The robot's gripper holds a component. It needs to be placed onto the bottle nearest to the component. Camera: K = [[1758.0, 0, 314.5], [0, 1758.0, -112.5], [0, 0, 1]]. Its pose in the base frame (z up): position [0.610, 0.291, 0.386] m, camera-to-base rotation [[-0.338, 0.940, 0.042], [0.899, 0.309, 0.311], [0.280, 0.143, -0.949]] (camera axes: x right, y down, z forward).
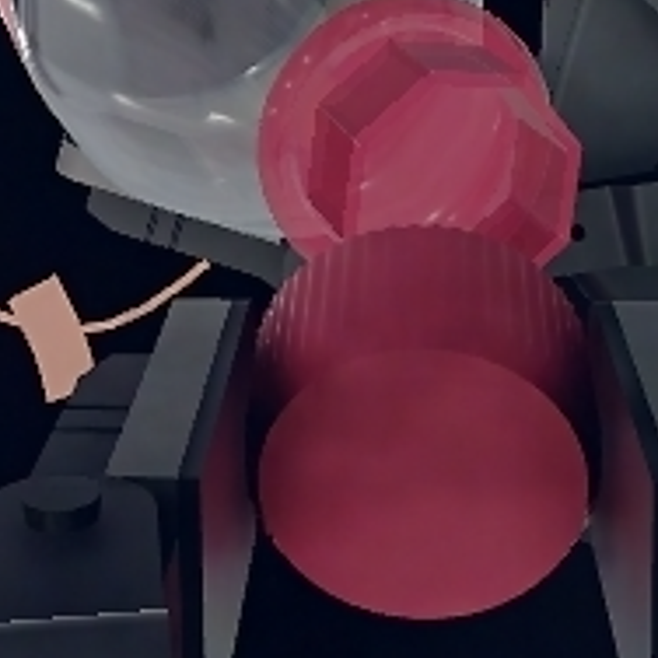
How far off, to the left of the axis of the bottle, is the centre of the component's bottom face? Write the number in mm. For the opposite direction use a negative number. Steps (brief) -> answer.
Leading end at (421, 369), bottle at (464, 191)
Gap along the axis ≈ 8.6 mm
Pushed straight on, it lands at (390, 333)
Its miss has a component of 73.0 px to the left
Scale that way ≈ 9.96 px/mm
Offset = 73.0 / 9.96 = 7.3 mm
Answer: 7.3
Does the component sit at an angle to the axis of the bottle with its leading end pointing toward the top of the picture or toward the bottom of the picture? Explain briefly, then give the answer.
Leading end at (421, 369)
10 mm back along its center line: (421, 440)
If it were straight, that would be at (460, 417)
The difference has a component of 23.0 px toward the bottom of the picture
At about 11.08 px/mm, that's 23.0 / 11.08 = 2.1 mm
Its tail end leans asin(2.1 / 10) = 12° that way, so its leading end points toward the top of the picture
Answer: up
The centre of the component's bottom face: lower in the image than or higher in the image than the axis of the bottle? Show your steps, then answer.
Leading end at (421, 369), bottle at (464, 191)
Gap along the axis ≈ 8.6 mm
Pushed straight on, it lands at (390, 333)
Its miss has a component of 134.4 px toward the bottom of the picture
Scale that way ≈ 10.06 px/mm
Offset = 134.4 / 10.06 = 13.4 mm
Answer: lower
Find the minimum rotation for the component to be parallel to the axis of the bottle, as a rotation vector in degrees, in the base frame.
[-14, -18, 0]
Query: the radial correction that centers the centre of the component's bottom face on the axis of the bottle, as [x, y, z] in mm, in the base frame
[-15.1, 2.2, 0.0]
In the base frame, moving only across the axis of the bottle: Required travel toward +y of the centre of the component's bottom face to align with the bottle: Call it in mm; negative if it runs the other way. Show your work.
Move to the right ≈ 7.3 mm, along [-0.35, 0.94, 0.00]
Move toward the bottom of the picture ≈ -13.4 mm, along [0.94, 0.35, 0.00]
y: 7.3 × 0.94 + -13.4 × 0.35 = 2.2 mm
Answer: 2.2
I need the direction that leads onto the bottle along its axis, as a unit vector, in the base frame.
[0.00, 0.00, -1.00]
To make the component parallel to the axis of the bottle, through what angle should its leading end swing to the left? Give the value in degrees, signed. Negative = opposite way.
19
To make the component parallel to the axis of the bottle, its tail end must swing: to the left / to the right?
right
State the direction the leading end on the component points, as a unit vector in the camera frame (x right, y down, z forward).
[0.05, -0.35, 0.94]
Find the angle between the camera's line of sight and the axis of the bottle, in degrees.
28
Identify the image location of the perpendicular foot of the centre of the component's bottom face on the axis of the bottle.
(499, 220)
